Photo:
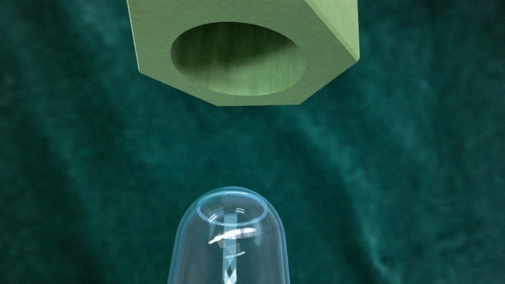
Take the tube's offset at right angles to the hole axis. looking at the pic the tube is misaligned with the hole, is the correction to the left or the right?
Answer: to the left

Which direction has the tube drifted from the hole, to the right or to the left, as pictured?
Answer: It has drifted to the right.

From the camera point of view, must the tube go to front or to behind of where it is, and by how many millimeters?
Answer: To front, 12 mm

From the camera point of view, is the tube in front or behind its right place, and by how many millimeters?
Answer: Behind, 12 mm

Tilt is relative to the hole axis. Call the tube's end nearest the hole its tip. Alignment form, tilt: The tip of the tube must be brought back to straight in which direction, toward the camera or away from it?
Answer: The tip must be brought back 27° toward the camera.

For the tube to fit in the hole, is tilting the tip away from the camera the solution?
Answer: No

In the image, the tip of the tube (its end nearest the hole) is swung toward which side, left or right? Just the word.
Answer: left
